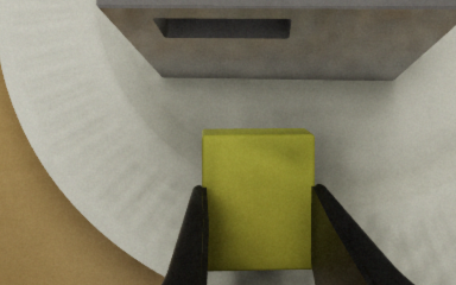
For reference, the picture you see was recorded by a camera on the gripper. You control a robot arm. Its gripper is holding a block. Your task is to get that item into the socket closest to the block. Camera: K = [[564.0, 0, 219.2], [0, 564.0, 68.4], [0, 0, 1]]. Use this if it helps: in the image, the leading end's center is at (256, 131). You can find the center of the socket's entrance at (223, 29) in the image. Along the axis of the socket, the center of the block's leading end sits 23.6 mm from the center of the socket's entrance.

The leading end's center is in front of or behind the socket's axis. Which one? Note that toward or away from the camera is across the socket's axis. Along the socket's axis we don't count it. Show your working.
Leading end at (256, 131), socket at (223, 29)
Gap along the axis ≈ 23.6 mm
Pushed straight in, it lands at (258, 36)
Its miss has a component of 7.0 px away from the viewer
Scale that way ≈ 1.12 px/mm
Offset = 7.0 / 1.12 = 6.2 mm
Final answer: behind

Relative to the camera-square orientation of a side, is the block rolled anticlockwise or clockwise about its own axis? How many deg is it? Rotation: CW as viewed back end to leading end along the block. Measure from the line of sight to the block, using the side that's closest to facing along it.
clockwise, 6 degrees

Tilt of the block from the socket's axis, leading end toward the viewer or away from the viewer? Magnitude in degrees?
toward, 14 degrees

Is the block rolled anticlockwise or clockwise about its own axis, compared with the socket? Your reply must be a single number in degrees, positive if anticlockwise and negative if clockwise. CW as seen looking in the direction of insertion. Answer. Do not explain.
-7

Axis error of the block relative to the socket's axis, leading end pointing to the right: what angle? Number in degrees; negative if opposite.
-1

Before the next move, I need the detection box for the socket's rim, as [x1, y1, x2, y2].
[151, 18, 291, 38]

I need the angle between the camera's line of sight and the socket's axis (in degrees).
74 degrees

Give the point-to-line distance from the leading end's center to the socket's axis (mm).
10.5 mm
